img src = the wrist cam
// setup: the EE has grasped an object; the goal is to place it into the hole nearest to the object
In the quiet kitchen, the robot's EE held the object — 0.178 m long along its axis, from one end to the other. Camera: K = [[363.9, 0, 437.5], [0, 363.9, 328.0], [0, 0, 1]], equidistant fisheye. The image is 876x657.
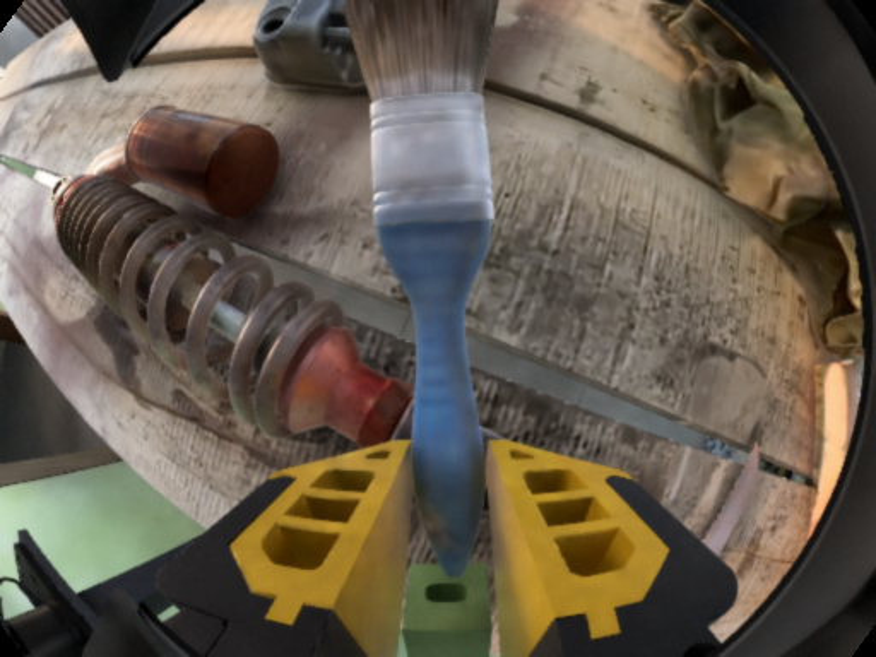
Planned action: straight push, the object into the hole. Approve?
No. Swing the object's tail end 3.9 degrees toward the camera, pivoting on its leading end. Shift the object 3 mm left and 1 mm toward the camera. Then guide it straight in.
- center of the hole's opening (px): (446, 592)
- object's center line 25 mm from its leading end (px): (451, 517)
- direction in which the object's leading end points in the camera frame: [0.06, 0.99, 0.13]
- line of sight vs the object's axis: 43.5 degrees
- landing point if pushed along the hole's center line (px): (454, 589)
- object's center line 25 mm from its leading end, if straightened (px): (452, 521)
